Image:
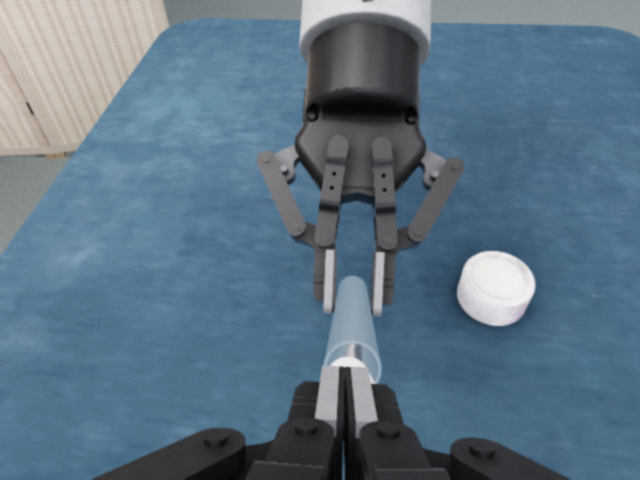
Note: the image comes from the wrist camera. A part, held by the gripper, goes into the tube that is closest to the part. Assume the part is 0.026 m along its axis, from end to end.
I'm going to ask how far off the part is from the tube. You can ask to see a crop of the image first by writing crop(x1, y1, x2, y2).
crop(290, 310, 400, 420)
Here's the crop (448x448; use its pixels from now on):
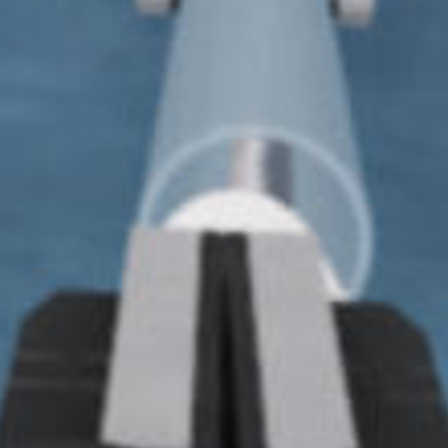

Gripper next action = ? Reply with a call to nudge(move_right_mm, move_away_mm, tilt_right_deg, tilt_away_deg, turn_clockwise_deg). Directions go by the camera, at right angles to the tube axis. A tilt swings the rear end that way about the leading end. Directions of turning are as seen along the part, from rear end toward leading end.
nudge(1.7, -1.6, 0, 1, 0)
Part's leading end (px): (235, 274)
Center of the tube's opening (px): (254, 242)
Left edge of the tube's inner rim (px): (149, 241)
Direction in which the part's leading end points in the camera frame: [0.06, -0.03, 1.00]
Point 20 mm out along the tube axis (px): (255, 318)
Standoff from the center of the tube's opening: 4 mm
